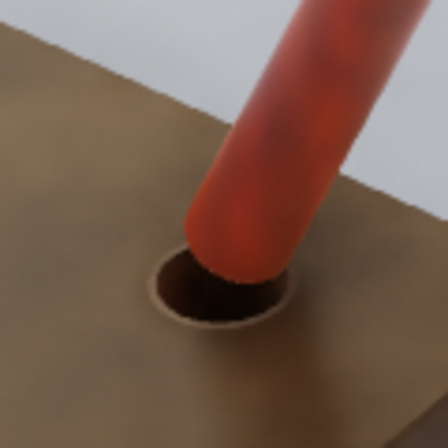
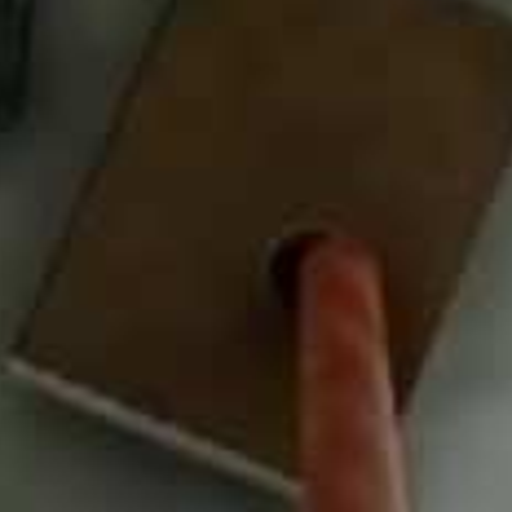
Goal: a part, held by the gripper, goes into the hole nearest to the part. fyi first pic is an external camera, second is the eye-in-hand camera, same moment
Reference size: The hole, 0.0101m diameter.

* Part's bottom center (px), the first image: x=235, y=241
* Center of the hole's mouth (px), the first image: x=222, y=281
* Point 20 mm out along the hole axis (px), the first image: x=210, y=70
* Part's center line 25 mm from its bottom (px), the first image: x=345, y=38
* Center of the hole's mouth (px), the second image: x=311, y=272
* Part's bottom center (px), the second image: x=338, y=273
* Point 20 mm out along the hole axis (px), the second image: x=334, y=248
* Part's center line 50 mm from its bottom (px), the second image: x=348, y=427
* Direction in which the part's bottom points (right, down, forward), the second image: [-0.01, -0.39, 0.92]
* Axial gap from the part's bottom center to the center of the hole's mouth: 1.7 mm
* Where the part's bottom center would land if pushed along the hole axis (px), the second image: x=336, y=275
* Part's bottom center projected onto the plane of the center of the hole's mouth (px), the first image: x=236, y=259
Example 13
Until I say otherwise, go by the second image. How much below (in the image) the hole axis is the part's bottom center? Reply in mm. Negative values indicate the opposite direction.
0.3
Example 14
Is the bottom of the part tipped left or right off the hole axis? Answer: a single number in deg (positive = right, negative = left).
6
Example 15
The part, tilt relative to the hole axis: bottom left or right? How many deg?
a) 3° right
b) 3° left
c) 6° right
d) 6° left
c
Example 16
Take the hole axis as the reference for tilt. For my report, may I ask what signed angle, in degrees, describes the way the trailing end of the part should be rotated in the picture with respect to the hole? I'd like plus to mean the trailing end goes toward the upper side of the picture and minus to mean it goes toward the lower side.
+24°
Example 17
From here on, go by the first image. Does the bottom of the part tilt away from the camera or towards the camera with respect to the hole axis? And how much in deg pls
Away, 14°
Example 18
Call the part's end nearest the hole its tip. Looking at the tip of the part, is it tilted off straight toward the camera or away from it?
Away
